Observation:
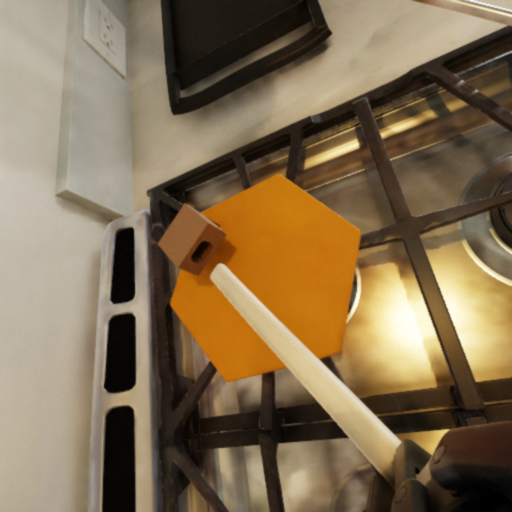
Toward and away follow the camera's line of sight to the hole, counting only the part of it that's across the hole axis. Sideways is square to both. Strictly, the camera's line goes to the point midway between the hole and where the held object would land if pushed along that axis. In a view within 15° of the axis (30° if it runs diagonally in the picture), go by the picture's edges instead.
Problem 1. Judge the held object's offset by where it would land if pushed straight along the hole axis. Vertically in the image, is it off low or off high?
Low
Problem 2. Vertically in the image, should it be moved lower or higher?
Higher
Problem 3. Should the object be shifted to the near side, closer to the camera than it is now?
Yes
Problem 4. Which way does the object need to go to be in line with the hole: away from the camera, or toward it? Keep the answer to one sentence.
It needs to go toward the camera.
